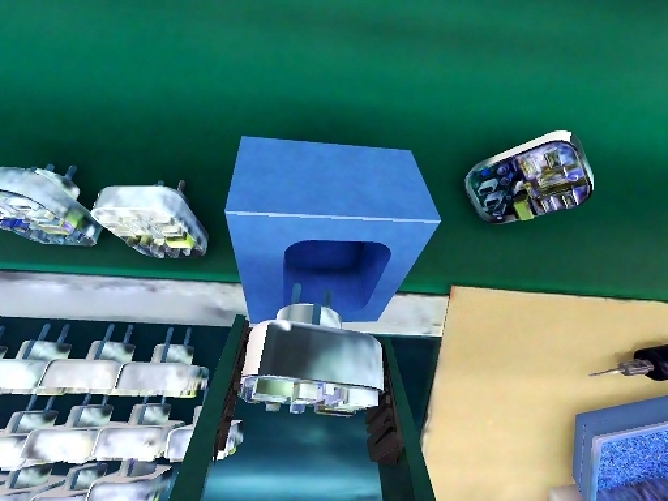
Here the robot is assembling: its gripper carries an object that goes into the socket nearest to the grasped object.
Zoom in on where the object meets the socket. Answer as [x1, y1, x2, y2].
[170, 210, 440, 480]
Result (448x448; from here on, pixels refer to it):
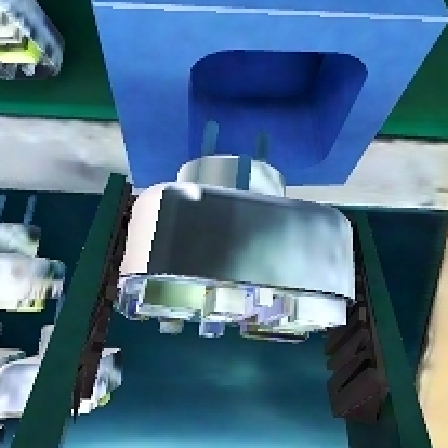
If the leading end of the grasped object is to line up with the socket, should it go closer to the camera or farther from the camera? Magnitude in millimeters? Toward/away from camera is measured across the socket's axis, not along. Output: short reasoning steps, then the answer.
Leading end at (238,126), socket at (268,122)
Gap along the axis ≈ 1.7 mm
Pushed straight in, it lands at (238,122)
Its miss has a component of 2.0 px closer to the camera
Scale that way ≈ 1.4 px/mm
Offset = 2.0 / 1.4 = 1.4 mm
=> 1.4 mm farther
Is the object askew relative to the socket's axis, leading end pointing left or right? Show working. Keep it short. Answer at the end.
Leading end at (238,126)
50 mm back along its center line: (221,274)
If it were straight, that would be at (244,272)
The difference has a component of 23.1 px left
At about 3.37 px/mm, that's 23.1 / 3.37 = 6.9 mm
Its rear end leans asin(6.9 / 50) = 8° that way, so its leading end points right
=> Right
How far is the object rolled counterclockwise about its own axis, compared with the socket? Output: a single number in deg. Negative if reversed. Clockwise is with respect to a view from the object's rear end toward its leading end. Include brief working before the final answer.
Across its leading end, its midline runs from (207,120) to (268,132)
Matched to the socket, that would run from (207,122) to (269,129)
So it's rolled about 9° clockwise
=> -9
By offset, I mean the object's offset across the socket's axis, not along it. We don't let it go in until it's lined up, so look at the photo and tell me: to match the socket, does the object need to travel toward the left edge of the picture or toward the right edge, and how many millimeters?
Toward the right edge, 11.2 mm
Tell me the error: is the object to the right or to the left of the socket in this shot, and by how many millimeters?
To the left, 11.2 millimeters
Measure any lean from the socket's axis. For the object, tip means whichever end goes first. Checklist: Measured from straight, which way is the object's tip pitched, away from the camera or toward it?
The tip is pitched 2° toward the camera.
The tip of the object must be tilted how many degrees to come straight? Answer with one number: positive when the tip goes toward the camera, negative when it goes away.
-2°
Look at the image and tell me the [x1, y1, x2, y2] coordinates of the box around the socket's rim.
[188, 48, 379, 171]
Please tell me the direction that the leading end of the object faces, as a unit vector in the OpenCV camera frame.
[0.06, -0.81, 0.58]
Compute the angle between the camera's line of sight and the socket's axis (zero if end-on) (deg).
59
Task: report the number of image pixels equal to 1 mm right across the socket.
2.7
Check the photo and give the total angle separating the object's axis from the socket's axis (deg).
8
